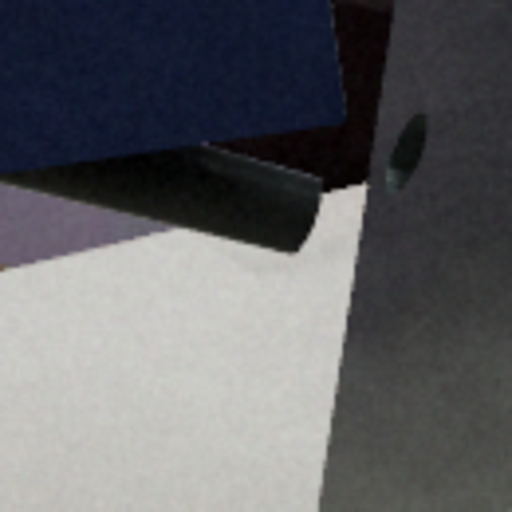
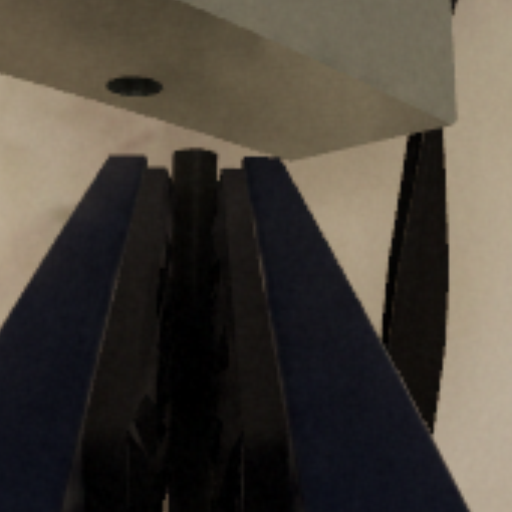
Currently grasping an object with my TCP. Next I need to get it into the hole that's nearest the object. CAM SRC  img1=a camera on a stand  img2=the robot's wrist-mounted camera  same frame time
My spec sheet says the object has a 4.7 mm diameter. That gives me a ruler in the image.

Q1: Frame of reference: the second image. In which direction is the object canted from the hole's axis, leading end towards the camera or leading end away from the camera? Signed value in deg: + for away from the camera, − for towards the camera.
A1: -1

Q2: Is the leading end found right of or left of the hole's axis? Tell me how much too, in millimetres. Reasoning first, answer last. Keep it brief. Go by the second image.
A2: Leading end at (195, 154), hole at (134, 86)
Gap along the axis ≈ 5.8 mm
Pushed straight in, it lands at (196, 102)
Its miss has a component of 62.9 px right
Scale that way ≈ 9.76 px/mm
Offset = 62.9 / 9.76 = 6.4 mm
So: 6.4 mm right

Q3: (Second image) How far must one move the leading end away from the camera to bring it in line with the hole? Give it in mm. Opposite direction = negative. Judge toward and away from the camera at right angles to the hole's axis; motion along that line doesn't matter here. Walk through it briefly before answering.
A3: The second image: leading end at (195, 154), hole at (134, 86)
The first image: leading end at (304, 216), hole at (406, 153)
Let g be the gap along the axis, d the offset away from the second image's camera, and s the offset to the right in the second image
s ≈ 6.4 mm
In the second image it looks 6.8 mm out along the axis: 0.93 g + 0.36 d - 0.01 s = 6.8
In the first image it looks 5.4 mm across the axis (down is positive): 0.98 d + 0.21 s = 5.4
Solving: g = 5.8 mm, d = 4.1 mm
So: -4.1
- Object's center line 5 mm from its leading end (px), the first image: (212, 191)
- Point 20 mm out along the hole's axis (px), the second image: (125, 282)
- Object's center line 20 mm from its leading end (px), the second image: (192, 348)
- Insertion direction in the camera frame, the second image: [0.02, -1.00, 0.09]
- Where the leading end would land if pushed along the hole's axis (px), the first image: (401, 243)

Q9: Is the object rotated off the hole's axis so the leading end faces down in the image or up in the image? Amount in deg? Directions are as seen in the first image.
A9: 1 degree up
